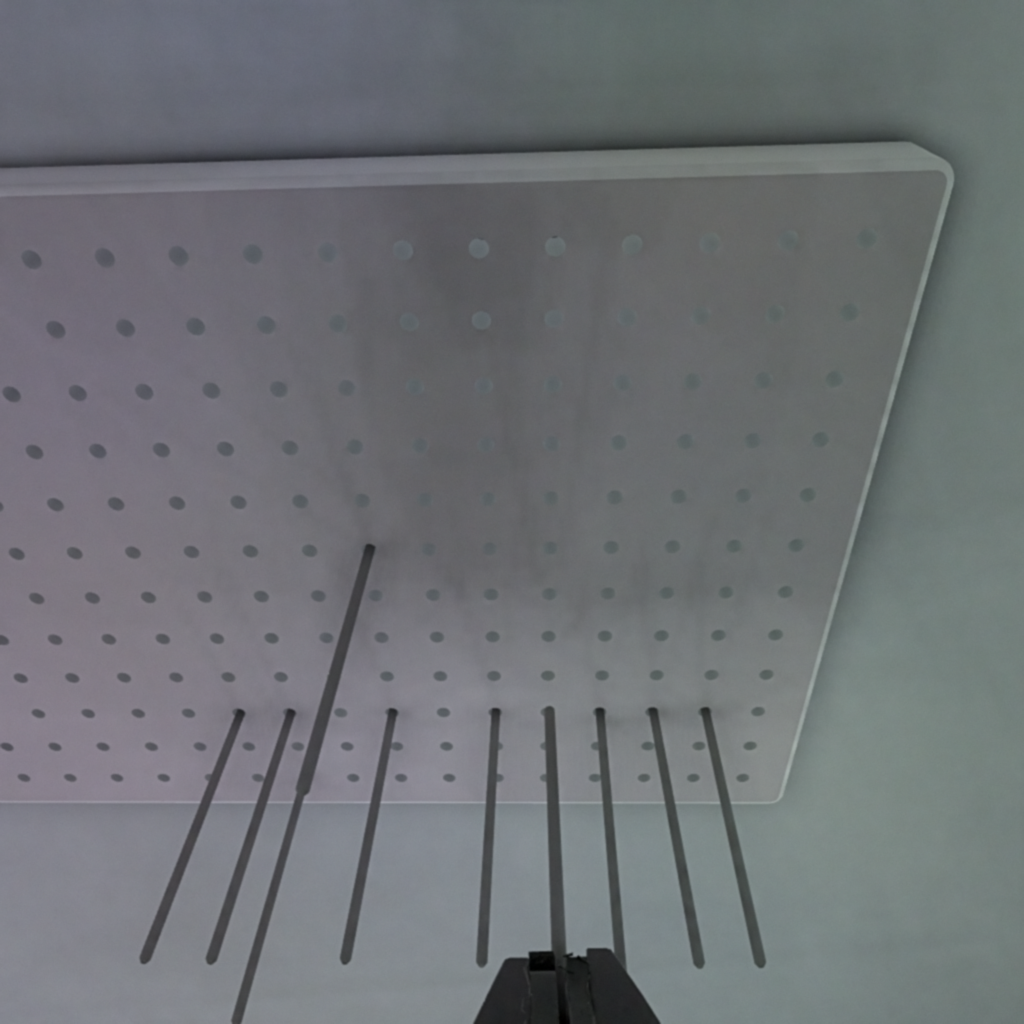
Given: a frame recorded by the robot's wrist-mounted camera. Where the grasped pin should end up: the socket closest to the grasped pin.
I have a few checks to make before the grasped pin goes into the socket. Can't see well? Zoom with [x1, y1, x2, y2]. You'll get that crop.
[370, 550, 730, 910]
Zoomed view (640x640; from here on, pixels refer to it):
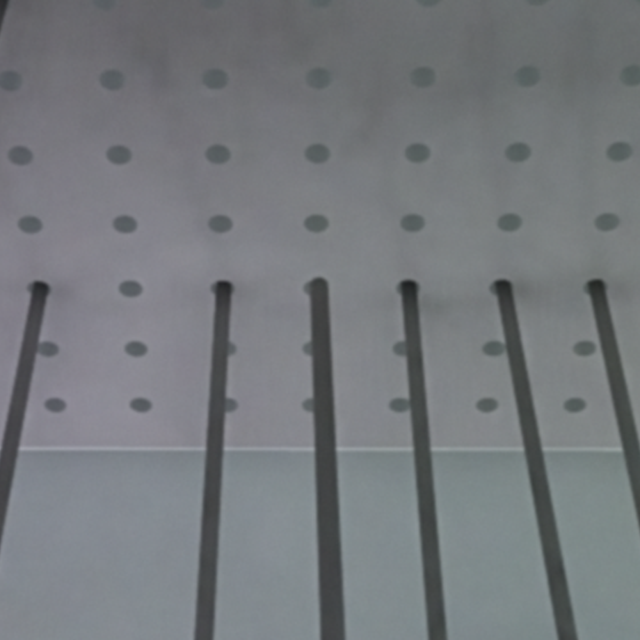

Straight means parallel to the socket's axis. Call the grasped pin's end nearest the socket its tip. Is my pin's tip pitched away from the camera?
Yes.

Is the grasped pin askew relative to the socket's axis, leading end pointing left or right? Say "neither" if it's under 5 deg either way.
neither

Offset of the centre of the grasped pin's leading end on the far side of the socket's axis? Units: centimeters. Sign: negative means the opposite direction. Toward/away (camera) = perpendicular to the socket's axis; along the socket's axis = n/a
0.04

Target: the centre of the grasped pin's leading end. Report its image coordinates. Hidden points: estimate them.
(318, 280)

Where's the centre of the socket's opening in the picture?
(317, 153)

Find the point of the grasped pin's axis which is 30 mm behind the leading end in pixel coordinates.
(329, 540)

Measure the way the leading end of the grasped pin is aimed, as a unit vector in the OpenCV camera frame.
[0.02, -0.40, 0.92]

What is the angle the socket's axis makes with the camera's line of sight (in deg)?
43.2 deg

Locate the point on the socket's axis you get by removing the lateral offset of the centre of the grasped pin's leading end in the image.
(319, 278)

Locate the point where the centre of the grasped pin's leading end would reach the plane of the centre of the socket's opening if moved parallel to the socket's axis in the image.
(316, 156)
